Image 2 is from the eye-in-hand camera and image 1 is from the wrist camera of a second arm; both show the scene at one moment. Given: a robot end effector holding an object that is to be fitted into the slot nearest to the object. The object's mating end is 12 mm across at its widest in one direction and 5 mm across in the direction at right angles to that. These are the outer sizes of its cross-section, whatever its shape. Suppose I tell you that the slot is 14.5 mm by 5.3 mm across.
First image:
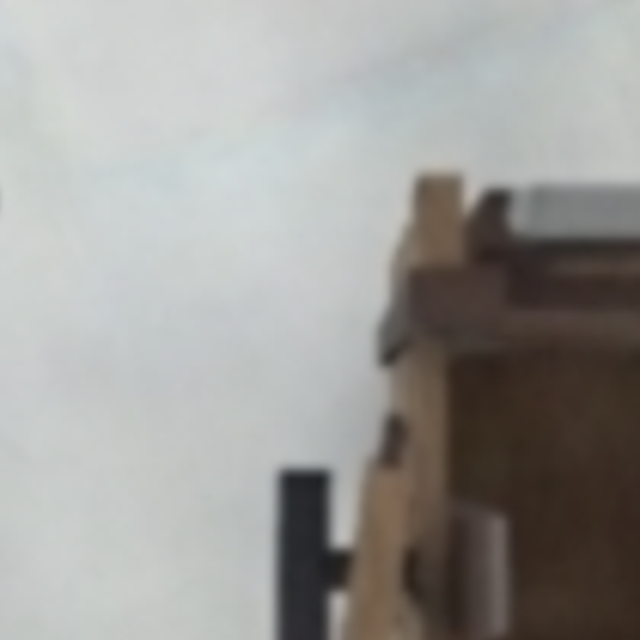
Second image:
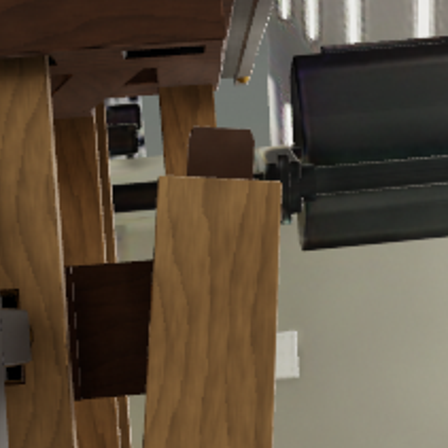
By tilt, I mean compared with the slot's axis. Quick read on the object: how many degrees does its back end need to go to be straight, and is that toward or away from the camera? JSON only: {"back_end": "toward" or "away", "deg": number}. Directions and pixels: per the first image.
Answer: {"back_end": "toward", "deg": 7}

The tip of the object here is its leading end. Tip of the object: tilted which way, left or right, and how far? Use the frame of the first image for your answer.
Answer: 8° to the right

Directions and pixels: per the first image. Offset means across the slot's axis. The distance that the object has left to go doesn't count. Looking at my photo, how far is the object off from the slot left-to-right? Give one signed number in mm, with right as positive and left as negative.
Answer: -9.0 mm

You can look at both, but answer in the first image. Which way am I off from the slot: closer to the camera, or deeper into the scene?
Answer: Closer to the camera.
